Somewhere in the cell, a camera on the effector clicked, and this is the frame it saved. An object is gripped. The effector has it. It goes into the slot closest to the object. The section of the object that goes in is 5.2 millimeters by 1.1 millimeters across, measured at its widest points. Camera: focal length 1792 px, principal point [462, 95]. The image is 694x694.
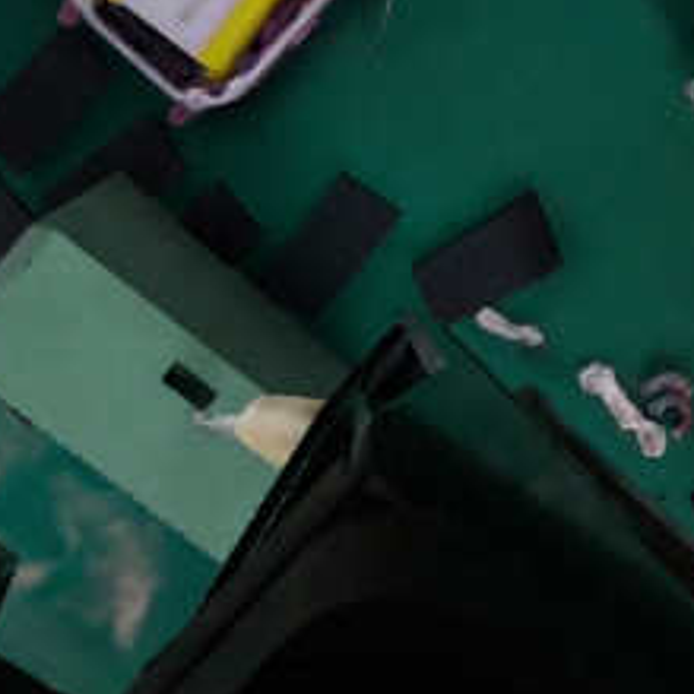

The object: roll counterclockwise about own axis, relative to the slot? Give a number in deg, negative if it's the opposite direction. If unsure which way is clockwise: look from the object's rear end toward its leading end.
2
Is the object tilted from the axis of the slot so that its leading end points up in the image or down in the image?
down
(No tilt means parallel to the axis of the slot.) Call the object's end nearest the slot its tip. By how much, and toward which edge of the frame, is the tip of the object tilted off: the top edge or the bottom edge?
3° toward the bottom edge
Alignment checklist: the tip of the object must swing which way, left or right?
right
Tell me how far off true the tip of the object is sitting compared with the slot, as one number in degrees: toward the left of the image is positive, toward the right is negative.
2°
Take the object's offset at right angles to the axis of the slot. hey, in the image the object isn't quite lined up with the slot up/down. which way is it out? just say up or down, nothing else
down
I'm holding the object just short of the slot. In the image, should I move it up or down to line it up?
up
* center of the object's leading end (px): [201, 421]
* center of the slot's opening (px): [189, 386]
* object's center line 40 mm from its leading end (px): [284, 437]
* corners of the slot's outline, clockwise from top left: [175, 359], [219, 393], [204, 413], [160, 379]
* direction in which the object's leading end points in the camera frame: [-0.36, 0.13, 0.92]
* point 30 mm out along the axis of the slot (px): [237, 409]
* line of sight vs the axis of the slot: 12°
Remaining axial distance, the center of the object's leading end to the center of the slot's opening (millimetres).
Can't tell exactly when looking along the axis: about 0 to 13 mm. A side view would help.
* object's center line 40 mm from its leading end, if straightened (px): [270, 460]
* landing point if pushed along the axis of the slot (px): [199, 420]
